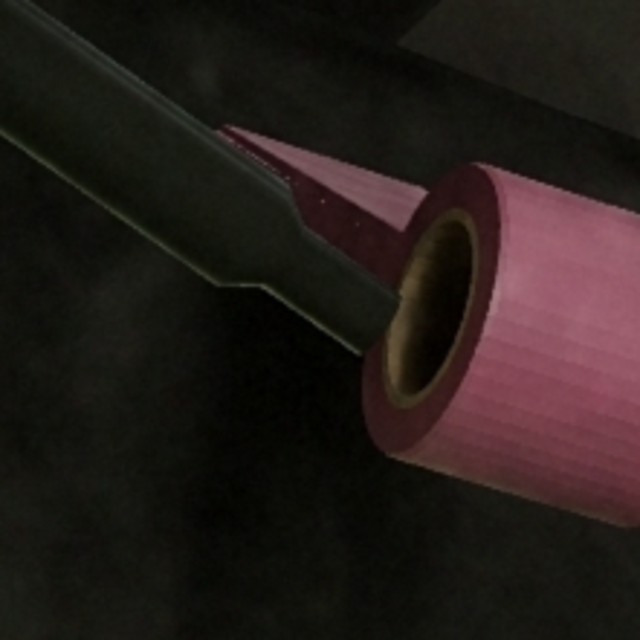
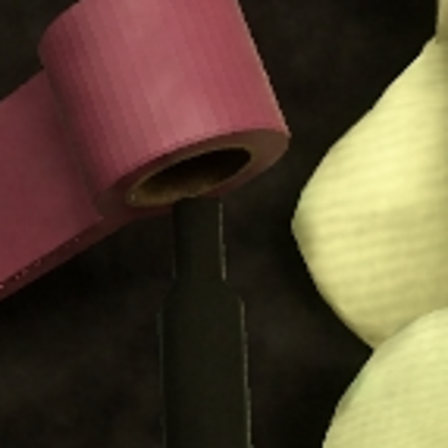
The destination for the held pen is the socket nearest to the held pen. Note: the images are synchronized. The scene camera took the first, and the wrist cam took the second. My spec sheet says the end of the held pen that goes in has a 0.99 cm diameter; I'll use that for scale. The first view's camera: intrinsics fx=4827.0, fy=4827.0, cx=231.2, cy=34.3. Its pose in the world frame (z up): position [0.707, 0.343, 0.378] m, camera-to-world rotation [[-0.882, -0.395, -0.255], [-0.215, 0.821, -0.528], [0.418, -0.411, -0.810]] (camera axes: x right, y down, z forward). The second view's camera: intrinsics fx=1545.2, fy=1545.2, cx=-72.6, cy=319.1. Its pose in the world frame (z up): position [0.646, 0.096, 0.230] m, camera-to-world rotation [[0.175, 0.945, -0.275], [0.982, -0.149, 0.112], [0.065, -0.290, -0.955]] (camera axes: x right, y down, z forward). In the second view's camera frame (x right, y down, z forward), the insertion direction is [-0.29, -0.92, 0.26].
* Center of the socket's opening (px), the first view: (429, 308)
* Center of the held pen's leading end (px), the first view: (379, 324)
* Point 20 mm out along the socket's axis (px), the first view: (207, 238)
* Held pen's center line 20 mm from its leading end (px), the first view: (183, 185)
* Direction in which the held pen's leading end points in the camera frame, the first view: [0.80, 0.57, 0.19]
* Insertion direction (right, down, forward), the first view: [0.90, 0.30, 0.31]
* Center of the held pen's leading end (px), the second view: (195, 206)
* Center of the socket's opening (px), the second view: (191, 176)
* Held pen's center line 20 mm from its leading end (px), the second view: (202, 360)
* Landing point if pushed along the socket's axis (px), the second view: (189, 187)
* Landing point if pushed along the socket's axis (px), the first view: (407, 332)
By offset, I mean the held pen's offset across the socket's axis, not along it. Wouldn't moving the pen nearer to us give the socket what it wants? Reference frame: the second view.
Yes
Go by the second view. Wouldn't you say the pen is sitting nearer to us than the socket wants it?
No
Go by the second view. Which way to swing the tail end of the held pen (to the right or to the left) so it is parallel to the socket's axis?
Right
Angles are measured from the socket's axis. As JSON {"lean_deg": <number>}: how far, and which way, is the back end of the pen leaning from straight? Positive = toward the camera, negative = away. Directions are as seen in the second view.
{"lean_deg": 9.3}
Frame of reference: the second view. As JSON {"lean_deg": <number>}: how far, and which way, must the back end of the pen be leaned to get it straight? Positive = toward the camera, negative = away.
{"lean_deg": -9.3}
